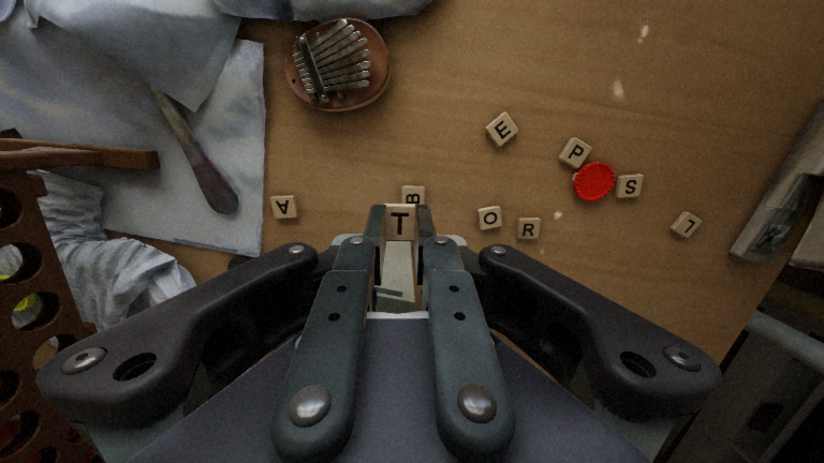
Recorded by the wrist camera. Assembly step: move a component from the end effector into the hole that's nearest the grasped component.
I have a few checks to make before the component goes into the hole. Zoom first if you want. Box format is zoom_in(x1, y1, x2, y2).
zoom_in(320, 160, 470, 310)
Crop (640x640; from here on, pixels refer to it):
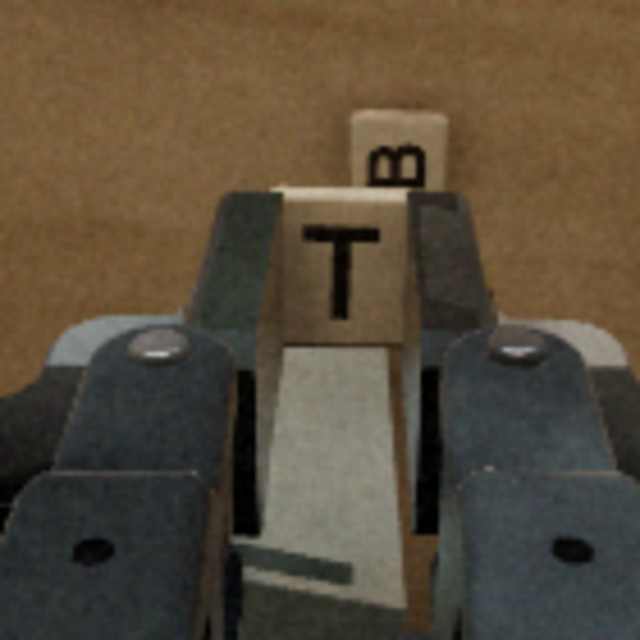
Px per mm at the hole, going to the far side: 4.0
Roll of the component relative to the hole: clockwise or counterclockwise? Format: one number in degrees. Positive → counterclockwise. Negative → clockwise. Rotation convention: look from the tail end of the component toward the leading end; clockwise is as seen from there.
-1
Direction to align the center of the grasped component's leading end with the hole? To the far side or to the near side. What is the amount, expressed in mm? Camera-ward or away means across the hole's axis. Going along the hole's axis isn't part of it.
6 mm to the far side
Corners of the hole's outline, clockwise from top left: [209, 536], [354, 564], [354, 587], [204, 559]
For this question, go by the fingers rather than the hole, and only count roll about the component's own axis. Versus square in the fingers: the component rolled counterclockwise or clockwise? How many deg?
0°
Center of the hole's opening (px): [281, 562]
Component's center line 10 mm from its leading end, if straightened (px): [360, 268]
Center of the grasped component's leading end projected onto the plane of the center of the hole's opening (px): [282, 588]
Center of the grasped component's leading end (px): [342, 345]
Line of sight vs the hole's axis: 58°
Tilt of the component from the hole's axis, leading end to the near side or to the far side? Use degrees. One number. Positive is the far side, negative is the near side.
-3
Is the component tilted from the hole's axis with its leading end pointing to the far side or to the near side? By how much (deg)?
3° to the near side
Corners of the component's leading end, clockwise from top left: [265, 338], [418, 341], [420, 351], [263, 348]
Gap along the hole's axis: 35 mm
